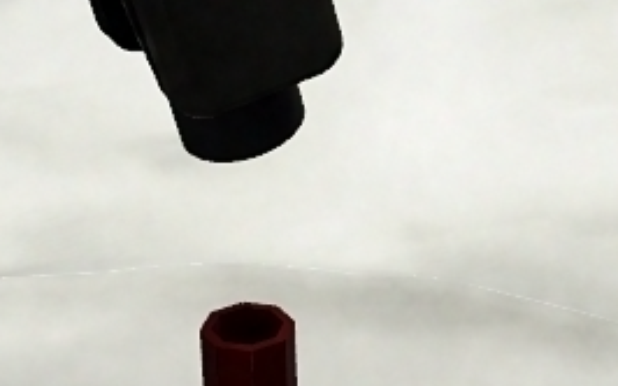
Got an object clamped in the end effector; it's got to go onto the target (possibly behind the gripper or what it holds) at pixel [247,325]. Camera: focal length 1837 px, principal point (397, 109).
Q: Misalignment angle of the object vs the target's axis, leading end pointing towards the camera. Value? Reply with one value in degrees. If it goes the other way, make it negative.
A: -7
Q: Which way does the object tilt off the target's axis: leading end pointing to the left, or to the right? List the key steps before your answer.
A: Leading end at (243, 126)
10 mm back along its center line: (224, 63)
If it were straight, that would be at (240, 56)
The difference has a component of 16.1 px to the left
At about 7.74 px/mm, that's 16.1 / 7.74 = 2.1 mm
Its top leans asin(2.1 / 10) = 12° that way, so its leading end points to the right
Final answer: Right
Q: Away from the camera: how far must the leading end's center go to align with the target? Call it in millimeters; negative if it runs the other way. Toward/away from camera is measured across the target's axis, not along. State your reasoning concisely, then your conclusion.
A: Leading end at (243, 126), target at (247, 325)
Gap along the axis ≈ 25.6 mm
Pushed straight on, it lands at (251, 294)
Its miss has a component of 31.0 px further from the camera
Scale that way ≈ 3.77 px/mm
Offset = 31.0 / 3.77 = 8.2 mm
Final answer: -8.2
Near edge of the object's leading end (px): (247, 161)
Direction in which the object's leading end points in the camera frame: [0.20, 0.82, 0.53]
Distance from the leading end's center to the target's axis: 8.3 mm
